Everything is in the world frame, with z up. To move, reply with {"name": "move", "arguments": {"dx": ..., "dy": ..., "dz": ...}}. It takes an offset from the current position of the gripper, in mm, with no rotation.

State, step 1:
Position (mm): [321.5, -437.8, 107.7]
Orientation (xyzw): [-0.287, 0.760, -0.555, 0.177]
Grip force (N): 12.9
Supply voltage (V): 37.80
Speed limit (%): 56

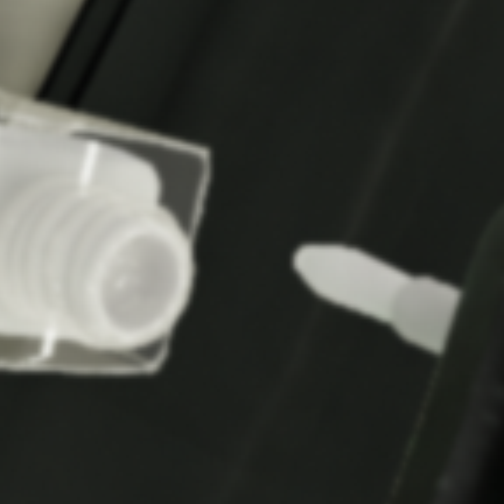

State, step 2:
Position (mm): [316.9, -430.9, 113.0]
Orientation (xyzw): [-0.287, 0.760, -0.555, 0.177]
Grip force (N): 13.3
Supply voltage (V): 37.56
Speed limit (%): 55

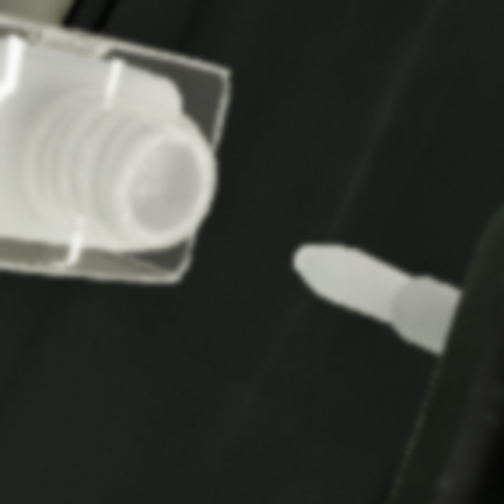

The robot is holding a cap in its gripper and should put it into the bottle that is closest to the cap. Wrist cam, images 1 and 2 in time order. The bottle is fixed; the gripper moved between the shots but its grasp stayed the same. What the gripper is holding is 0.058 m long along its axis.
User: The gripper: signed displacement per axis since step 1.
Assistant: [-4.6, 6.9, 5.3]

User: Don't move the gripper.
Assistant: {"name": "move", "arguments": {"dx": 0.0, "dy": 0.0, "dz": 0.0}}

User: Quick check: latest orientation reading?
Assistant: [-0.287, 0.760, -0.555, 0.177]
